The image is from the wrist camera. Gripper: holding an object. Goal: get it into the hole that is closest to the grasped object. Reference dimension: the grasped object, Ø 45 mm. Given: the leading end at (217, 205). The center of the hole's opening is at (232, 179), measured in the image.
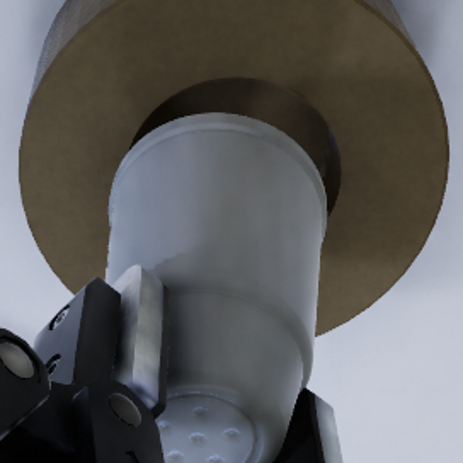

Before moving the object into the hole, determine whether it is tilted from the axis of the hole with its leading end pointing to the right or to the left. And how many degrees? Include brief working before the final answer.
Leading end at (217, 205)
50 mm back along its center line: (203, 358)
If it were straight, that would be at (230, 338)
The difference has a component of 29.0 px to the left
At about 5.73 px/mm, that's 29.0 / 5.73 = 5.1 mm
Its rear end leans asin(5.1 / 50) = 6° that way, so its leading end points to the right
So: 6 degrees right

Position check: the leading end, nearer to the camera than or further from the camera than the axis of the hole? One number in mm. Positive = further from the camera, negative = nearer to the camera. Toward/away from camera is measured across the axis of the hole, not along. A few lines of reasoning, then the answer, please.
Leading end at (217, 205), hole at (232, 179)
Gap along the axis ≈ 19.8 mm
Pushed straight in, it lands at (213, 164)
Its miss has a component of 17.0 px nearer to the camera
Scale that way ≈ 4.01 px/mm
Offset = 17.0 / 4.01 = 4.2 mm
So: -4.2
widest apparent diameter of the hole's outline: 217 px
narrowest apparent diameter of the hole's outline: 193 px
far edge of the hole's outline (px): (242, 271)
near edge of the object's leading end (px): (206, 110)
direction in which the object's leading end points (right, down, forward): [0.11, -0.59, 0.80]
